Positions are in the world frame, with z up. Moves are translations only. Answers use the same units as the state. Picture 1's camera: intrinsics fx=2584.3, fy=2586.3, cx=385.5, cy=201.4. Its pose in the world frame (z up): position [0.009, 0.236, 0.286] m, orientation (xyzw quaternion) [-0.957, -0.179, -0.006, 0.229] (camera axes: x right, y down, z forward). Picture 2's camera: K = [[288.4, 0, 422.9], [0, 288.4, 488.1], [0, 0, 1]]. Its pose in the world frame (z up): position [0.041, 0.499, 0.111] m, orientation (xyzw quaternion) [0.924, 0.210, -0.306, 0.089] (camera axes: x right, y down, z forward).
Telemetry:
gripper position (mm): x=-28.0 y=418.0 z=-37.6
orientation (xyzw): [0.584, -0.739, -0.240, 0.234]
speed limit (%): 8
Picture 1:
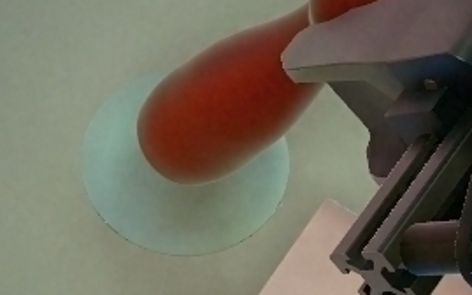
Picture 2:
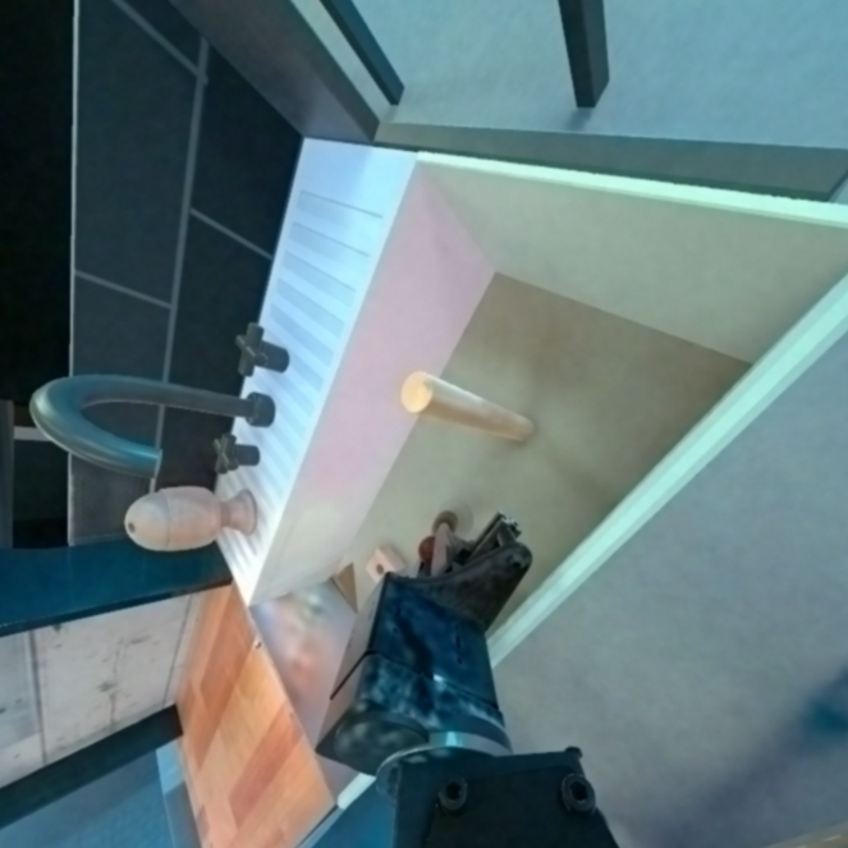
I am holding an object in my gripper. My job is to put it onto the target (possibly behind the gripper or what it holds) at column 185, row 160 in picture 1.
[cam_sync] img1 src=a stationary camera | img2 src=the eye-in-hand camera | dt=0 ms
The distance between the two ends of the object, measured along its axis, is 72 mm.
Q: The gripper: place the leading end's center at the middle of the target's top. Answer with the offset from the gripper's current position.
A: x=0.6 y=0.1 z=-8.0
